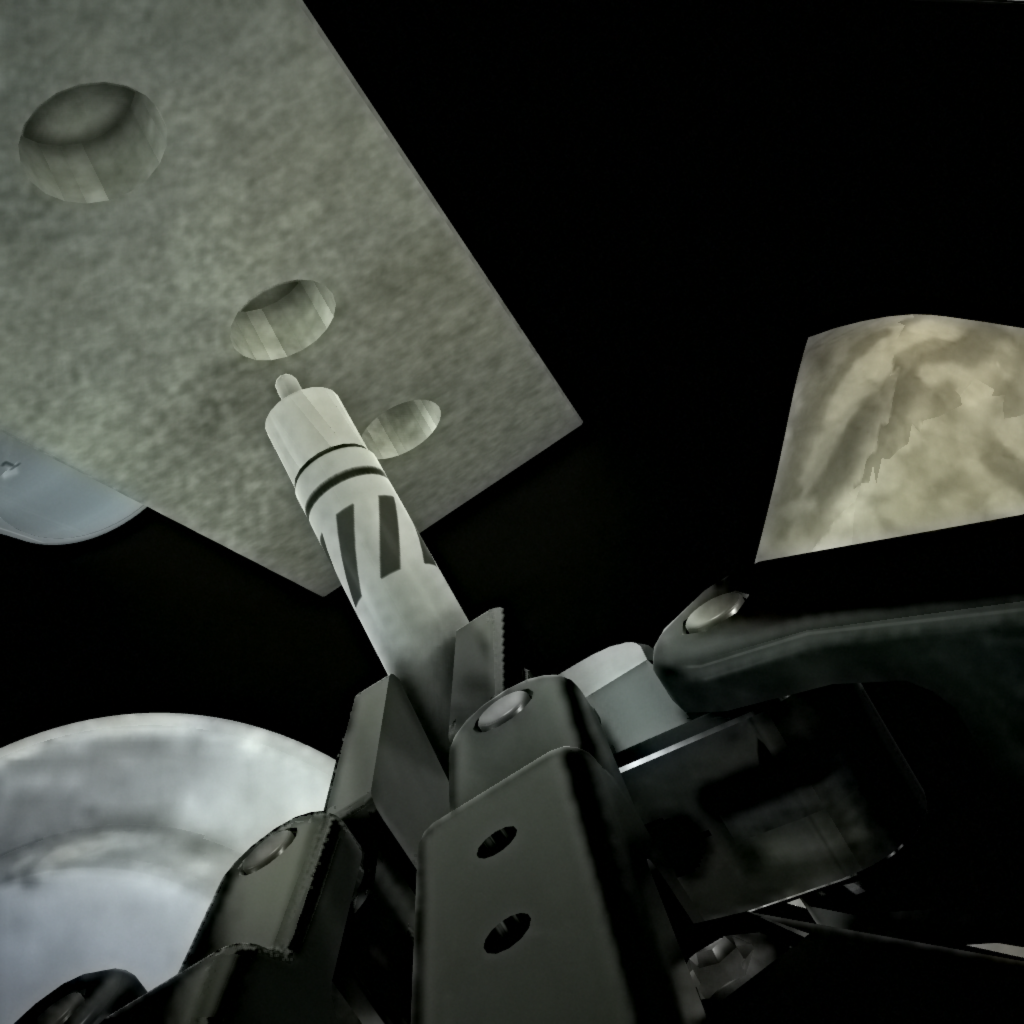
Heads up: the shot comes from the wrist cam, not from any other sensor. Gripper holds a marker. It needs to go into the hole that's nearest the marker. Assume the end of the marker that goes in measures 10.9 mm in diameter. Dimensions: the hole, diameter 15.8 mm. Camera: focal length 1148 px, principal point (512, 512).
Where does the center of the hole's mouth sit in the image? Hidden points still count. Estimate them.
(283, 321)
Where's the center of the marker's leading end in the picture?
(282, 377)
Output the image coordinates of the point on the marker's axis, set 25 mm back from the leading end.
(355, 512)
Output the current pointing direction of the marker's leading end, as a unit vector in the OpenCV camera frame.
[-0.47, -0.76, 0.44]
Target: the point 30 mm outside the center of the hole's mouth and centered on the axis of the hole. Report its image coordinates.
(372, 482)
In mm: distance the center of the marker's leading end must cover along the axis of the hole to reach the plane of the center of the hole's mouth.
7.4 mm
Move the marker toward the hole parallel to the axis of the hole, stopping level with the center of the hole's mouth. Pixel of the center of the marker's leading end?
(262, 339)
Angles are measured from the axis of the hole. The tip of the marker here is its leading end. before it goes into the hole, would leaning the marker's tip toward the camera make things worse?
no
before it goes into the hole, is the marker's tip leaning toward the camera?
no
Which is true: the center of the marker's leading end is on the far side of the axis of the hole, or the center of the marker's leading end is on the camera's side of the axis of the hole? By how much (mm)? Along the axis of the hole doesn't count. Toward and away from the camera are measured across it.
1.5 mm to the far side
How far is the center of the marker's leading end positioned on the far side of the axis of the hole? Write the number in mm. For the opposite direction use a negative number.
1.5
